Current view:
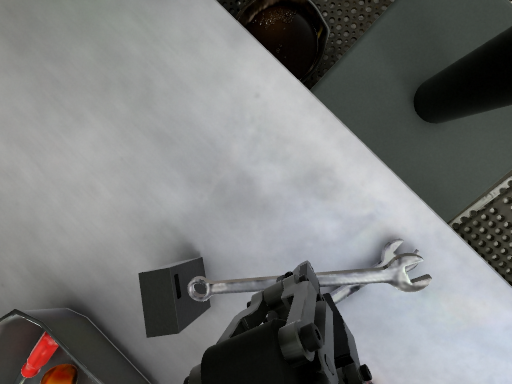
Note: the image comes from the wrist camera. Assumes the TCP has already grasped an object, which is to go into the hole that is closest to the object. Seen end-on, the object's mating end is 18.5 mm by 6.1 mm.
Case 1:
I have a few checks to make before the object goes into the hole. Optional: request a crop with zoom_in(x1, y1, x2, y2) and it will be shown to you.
zoom_in(140, 230, 270, 360)
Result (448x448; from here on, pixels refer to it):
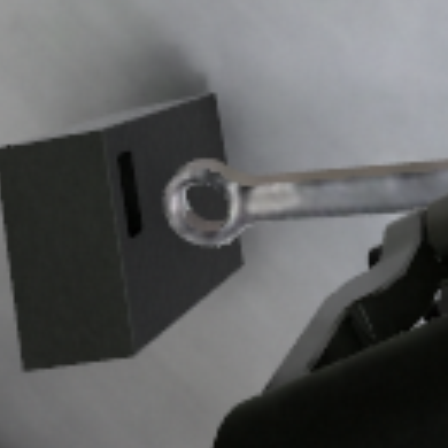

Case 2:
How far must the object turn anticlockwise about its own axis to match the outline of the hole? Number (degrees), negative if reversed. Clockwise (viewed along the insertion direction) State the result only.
-18

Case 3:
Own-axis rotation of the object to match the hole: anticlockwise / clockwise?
Clockwise

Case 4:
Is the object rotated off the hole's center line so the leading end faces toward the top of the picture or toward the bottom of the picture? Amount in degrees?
5° up

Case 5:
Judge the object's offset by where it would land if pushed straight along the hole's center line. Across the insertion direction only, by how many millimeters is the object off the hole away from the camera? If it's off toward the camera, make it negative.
-10 mm
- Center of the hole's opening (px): (130, 193)
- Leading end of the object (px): (168, 205)
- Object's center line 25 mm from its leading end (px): (274, 197)
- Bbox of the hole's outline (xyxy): [116, 149, 143, 239]
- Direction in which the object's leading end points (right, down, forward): [-0.97, 0.14, 0.21]
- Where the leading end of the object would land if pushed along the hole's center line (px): (109, 215)
